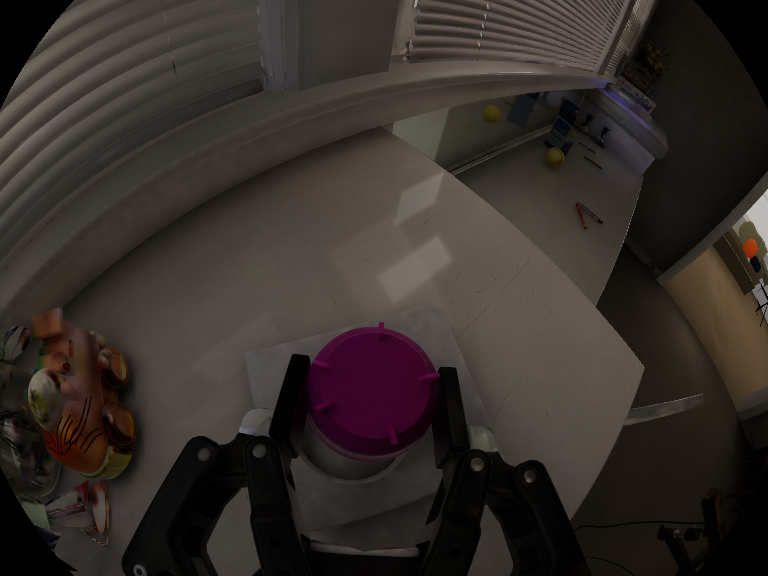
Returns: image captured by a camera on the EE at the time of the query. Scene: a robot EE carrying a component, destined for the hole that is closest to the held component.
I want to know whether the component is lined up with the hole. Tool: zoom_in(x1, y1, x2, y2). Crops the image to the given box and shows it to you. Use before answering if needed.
zoom_in(270, 260, 540, 530)
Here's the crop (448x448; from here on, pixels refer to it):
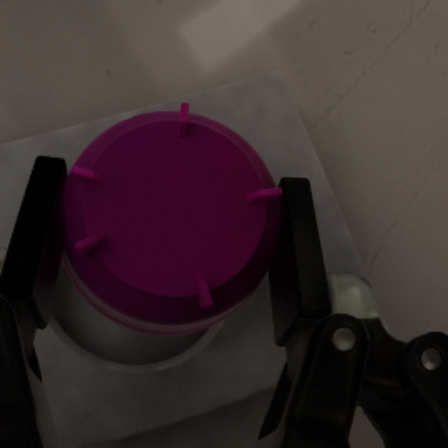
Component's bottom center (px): (166, 228)
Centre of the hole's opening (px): (135, 275)
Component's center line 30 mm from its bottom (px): (174, 206)
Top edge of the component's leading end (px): (168, 128)
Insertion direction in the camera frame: [-0.12, 0.49, 0.87]
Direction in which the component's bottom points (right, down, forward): [-0.10, 0.51, 0.86]
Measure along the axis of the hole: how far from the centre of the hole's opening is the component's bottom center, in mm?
Hard to tell when looking along the axis: probably 17 to 33 mm. A side view would settle it.
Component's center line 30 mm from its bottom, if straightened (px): (176, 209)
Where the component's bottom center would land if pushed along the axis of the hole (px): (161, 237)
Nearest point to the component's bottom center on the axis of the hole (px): (136, 272)
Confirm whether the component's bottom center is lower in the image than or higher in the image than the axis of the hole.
Higher
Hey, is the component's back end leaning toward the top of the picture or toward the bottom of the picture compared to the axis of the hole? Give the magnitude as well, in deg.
Up, 1 degree
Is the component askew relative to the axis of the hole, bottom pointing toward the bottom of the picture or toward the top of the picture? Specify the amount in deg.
Down, 1 degree
